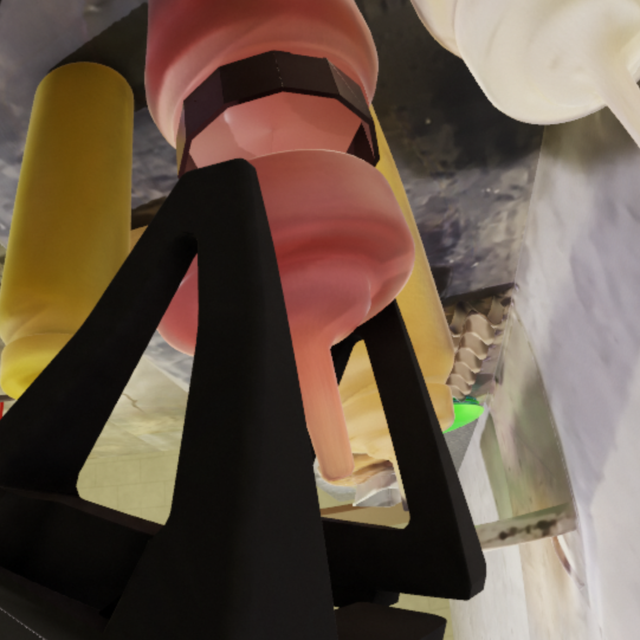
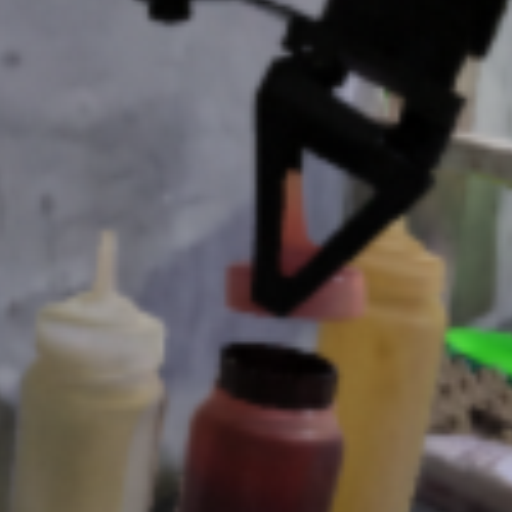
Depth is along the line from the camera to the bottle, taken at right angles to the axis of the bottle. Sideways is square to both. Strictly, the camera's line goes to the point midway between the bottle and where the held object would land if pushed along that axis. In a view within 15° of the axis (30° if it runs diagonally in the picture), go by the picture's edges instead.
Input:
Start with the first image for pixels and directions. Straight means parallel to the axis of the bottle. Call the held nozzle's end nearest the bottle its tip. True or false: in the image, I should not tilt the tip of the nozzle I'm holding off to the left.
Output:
True
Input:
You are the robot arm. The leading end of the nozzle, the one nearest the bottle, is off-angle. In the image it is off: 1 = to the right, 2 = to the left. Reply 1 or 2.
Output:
2
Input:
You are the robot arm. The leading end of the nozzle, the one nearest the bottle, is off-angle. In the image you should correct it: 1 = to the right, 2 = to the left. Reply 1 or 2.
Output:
1
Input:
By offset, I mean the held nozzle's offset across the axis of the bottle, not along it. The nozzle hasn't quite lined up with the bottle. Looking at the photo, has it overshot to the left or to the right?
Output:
It has overshot to the left.
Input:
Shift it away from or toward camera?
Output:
Away
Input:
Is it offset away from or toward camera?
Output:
Toward
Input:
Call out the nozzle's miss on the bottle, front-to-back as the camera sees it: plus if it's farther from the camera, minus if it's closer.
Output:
-2 mm
